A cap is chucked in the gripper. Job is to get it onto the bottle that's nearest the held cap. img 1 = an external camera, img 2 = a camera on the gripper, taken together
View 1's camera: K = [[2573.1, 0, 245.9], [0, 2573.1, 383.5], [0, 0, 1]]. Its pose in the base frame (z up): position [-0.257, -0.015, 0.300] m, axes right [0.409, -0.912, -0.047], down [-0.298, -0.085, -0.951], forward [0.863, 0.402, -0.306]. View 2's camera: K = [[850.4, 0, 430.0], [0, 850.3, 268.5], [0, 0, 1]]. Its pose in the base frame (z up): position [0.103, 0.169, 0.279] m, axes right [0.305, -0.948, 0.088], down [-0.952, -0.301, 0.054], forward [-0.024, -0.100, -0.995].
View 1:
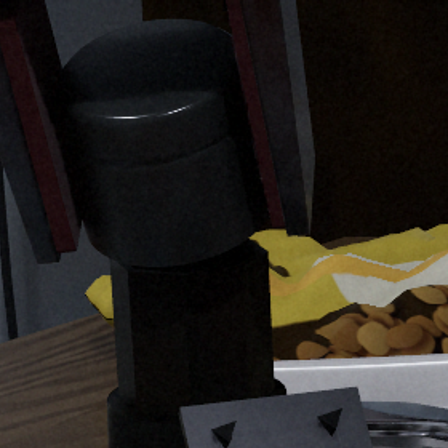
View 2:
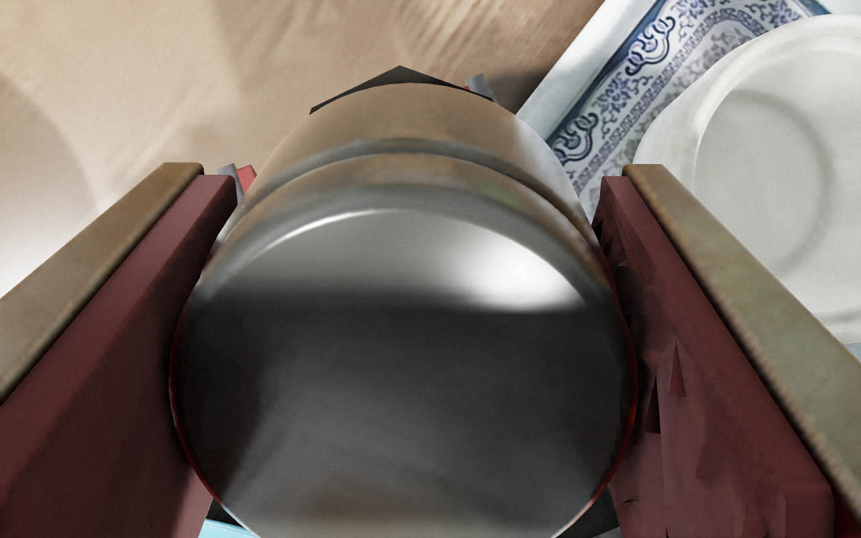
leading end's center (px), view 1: [180, 209]
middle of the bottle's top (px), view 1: [188, 253]
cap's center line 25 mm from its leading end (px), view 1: [149, 76]
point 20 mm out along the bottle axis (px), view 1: [182, 133]
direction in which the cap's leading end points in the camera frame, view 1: [0.17, 0.78, 0.61]
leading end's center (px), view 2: [413, 252]
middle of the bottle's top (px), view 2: [408, 192]
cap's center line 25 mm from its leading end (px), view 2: [403, 400]
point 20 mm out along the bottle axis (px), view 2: [424, 183]
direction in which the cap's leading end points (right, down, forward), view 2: [0.01, -0.40, 0.92]
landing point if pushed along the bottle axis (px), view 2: [407, 249]
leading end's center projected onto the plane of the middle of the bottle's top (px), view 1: [183, 263]

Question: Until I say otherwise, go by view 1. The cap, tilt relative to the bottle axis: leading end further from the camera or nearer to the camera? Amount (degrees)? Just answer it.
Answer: further, 20°

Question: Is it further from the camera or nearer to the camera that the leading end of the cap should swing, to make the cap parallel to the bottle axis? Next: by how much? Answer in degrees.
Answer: nearer, 20°

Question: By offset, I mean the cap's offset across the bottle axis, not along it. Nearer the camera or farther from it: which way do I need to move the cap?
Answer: Farther from it.

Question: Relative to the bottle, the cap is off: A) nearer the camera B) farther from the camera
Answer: A

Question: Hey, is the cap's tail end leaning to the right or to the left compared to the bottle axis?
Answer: left

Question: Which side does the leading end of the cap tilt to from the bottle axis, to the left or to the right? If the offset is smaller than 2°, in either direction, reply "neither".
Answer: right

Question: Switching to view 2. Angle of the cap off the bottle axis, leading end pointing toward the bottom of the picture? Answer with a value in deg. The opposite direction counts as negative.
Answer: -21

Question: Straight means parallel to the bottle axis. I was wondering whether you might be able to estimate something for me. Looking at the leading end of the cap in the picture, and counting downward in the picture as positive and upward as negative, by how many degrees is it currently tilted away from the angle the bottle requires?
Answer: -21°
